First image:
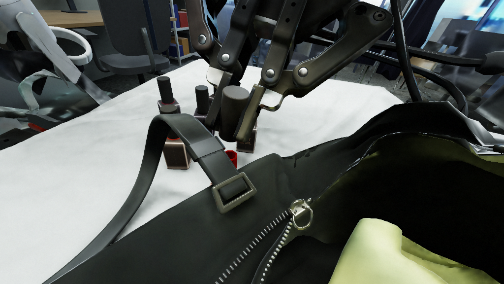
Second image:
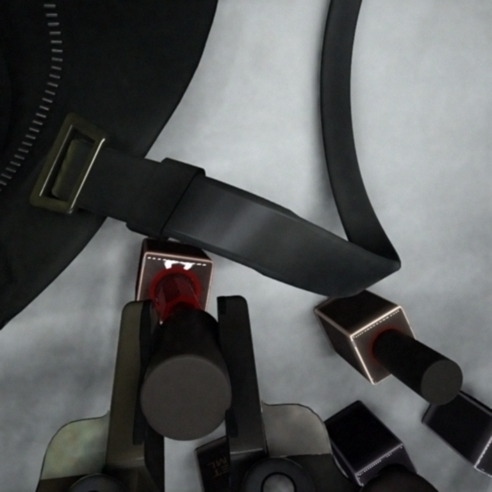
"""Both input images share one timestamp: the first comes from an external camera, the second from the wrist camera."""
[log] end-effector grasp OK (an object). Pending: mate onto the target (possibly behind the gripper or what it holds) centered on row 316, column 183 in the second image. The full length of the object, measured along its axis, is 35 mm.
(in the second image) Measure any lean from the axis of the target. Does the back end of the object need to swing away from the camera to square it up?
Yes
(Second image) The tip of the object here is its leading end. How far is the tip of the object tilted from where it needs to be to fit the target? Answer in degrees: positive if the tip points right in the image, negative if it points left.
+7°
